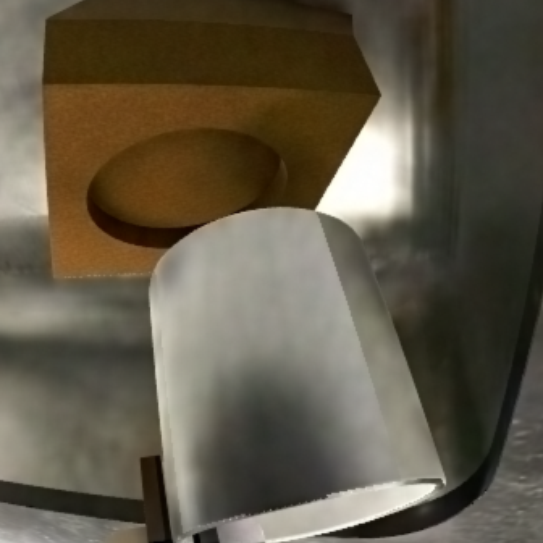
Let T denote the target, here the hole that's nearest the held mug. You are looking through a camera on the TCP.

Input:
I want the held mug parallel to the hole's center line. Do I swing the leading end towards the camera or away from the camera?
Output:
Towards
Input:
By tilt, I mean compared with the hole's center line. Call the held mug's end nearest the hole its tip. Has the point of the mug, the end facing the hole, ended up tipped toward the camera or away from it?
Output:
Away from it
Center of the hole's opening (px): [187, 196]
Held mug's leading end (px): [257, 271]
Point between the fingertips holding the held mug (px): [176, 481]
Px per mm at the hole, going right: 2.6
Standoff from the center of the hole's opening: 38 mm
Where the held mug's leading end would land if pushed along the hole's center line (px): [237, 185]
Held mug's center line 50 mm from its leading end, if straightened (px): [287, 406]
